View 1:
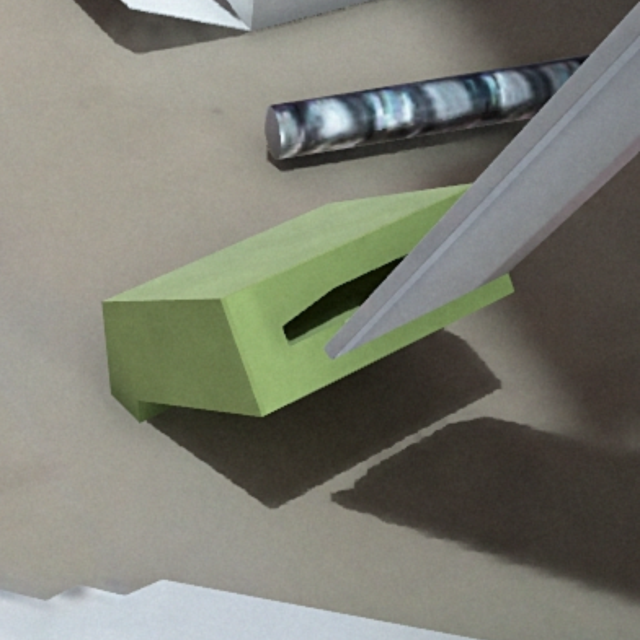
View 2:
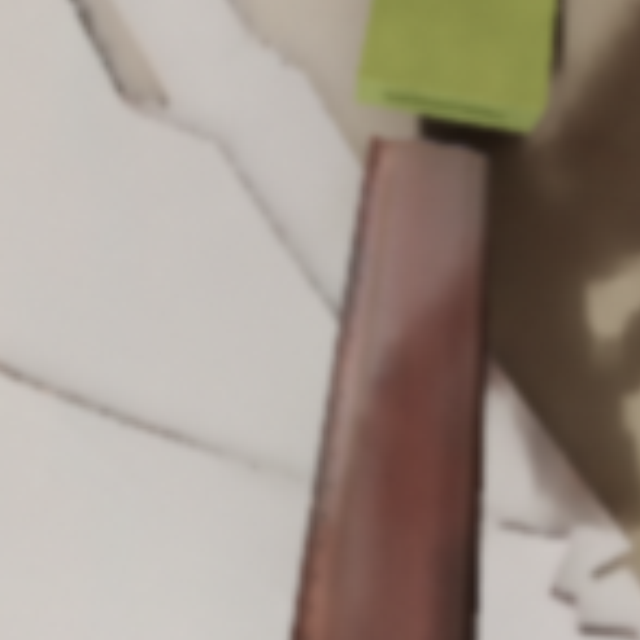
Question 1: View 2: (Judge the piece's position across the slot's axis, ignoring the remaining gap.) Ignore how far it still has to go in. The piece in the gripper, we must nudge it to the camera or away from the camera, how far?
To the camera, 1.8 mm.
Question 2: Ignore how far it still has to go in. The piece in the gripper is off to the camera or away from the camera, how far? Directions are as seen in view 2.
Away from the camera, 1.8 mm.
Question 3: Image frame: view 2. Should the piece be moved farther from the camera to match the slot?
No
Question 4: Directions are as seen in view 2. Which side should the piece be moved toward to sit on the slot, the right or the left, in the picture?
right
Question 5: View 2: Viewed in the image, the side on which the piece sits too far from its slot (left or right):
Left
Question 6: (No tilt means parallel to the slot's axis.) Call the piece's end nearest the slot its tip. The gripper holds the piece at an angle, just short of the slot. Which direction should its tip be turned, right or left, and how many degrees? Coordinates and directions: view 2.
Right, 2 degrees
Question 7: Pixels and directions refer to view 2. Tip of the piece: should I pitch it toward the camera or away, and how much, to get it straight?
Toward, 27°
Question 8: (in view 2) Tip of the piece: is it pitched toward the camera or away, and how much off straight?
Away, 27°
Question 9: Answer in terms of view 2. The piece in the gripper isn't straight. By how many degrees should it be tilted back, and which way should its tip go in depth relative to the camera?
27°, tip toward the camera
